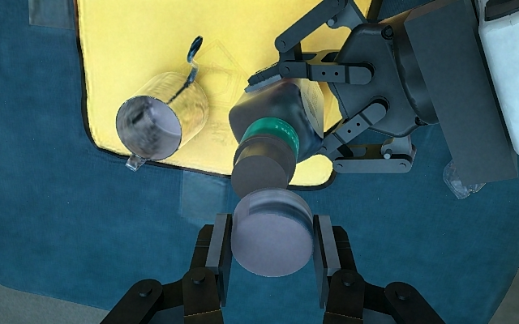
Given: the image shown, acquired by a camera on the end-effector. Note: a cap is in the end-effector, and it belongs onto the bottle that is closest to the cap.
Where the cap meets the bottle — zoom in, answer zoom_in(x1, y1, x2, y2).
zoom_in(210, 100, 400, 290)
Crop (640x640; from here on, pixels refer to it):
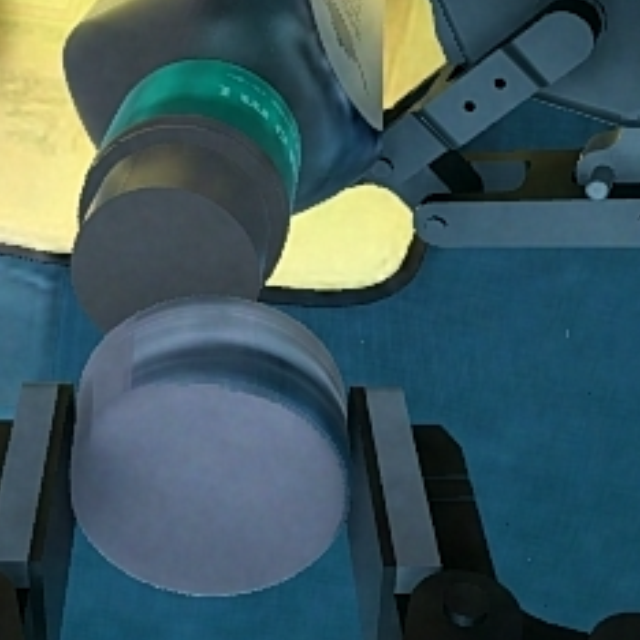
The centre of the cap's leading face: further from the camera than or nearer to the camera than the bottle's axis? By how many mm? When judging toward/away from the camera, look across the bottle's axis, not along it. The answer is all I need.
Further, 4.2 mm
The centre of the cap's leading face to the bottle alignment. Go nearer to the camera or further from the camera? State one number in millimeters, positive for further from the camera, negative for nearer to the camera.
-4.2
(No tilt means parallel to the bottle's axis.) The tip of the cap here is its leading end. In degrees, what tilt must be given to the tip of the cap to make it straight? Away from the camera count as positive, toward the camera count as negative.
+2°
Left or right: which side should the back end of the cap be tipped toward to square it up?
Left
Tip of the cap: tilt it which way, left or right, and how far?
8° to the right
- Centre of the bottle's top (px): (164, 275)
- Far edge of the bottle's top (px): (142, 354)
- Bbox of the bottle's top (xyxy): [70, 187, 260, 357]
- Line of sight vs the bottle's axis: 29 degrees
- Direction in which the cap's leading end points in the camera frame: [0.03, -0.49, 0.87]
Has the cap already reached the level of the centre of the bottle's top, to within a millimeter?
No
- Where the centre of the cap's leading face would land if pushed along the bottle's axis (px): (231, 317)
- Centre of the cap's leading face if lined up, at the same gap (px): (135, 358)
